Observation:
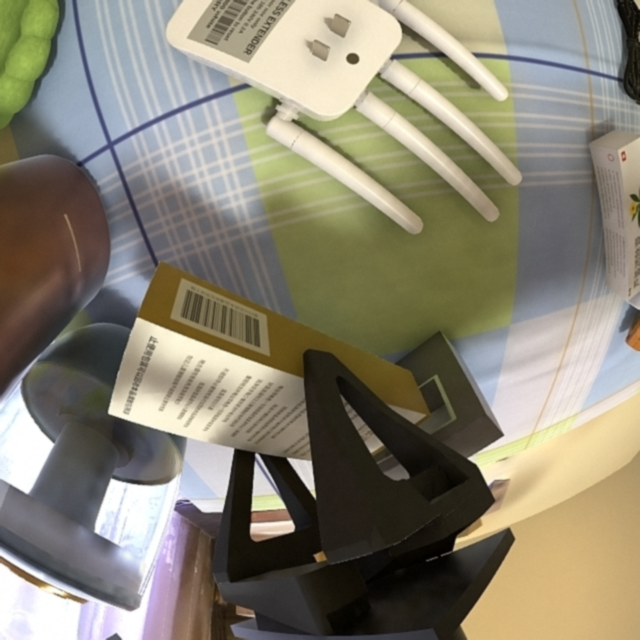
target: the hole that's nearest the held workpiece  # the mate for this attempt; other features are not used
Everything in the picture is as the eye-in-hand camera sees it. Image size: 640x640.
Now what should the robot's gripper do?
Swing the held workpiece's back end 14° up in the image and 5° away from the camera, pivoting on its leading end. Shift the held workpiece 4.1 mm up in the image and 5.4 mm toward the camera. Then slide it straight in.
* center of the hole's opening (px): (400, 424)
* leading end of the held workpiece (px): (383, 421)
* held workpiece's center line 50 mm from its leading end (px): (317, 404)
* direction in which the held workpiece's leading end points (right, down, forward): [0.78, 0.36, 0.51]
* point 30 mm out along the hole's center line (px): (369, 402)
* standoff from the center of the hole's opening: 7.8 mm
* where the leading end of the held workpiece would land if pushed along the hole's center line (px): (390, 426)
